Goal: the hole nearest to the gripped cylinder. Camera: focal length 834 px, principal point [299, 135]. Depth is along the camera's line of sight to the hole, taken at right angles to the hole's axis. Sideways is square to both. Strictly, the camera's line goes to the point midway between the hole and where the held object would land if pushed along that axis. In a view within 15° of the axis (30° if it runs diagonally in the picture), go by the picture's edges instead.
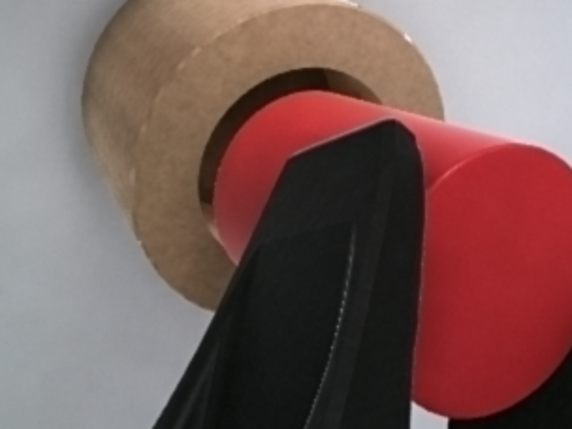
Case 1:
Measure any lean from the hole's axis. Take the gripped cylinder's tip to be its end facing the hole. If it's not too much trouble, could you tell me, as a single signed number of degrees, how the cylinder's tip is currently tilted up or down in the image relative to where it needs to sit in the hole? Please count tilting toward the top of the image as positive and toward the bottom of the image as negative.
-9°
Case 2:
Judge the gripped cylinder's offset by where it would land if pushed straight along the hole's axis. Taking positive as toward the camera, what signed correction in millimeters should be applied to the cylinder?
-5 mm
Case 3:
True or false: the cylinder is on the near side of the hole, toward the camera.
True
